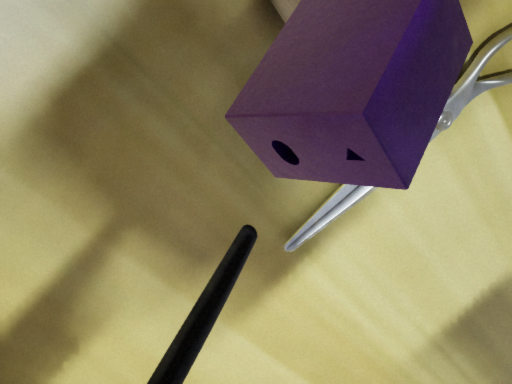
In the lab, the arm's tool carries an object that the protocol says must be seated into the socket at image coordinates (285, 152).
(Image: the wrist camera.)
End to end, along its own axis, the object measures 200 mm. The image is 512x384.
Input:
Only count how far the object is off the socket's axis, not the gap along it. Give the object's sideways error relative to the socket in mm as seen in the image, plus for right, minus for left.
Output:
+1.7 mm

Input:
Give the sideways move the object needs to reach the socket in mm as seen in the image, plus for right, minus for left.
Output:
-1.7 mm

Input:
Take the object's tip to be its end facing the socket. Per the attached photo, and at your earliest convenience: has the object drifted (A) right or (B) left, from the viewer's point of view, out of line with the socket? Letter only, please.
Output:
A

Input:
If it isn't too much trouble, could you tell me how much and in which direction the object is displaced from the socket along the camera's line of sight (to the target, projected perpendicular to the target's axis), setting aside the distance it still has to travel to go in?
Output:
6.3 mm away from the camera

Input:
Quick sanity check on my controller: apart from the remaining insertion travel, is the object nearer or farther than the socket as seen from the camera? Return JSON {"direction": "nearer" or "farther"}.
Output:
{"direction": "farther"}
